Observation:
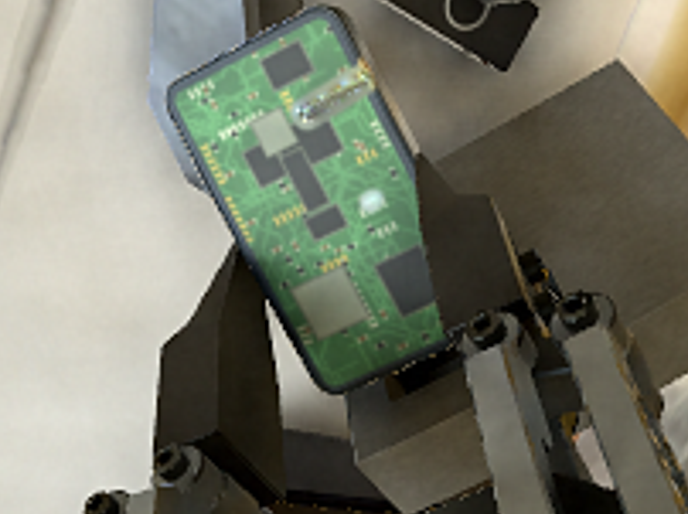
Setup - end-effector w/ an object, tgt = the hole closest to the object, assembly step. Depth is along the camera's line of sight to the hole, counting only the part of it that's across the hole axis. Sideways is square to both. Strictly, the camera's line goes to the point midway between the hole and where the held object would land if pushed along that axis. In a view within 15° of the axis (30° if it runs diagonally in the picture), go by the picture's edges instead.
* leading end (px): (415, 354)
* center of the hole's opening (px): (470, 333)
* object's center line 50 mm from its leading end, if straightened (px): (286, 183)
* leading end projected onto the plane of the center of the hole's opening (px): (423, 366)
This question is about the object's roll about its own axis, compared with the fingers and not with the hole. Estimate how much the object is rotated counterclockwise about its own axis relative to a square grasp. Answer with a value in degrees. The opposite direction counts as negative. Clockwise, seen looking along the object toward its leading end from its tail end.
1
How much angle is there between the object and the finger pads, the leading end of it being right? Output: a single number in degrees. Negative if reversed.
0
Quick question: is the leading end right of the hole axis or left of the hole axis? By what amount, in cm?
left, 1.2 cm
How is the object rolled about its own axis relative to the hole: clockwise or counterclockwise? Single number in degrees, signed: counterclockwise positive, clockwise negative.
-2
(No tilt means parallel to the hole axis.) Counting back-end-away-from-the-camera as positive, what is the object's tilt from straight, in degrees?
26 degrees
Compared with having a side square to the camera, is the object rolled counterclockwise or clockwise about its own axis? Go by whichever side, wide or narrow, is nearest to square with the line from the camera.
clockwise
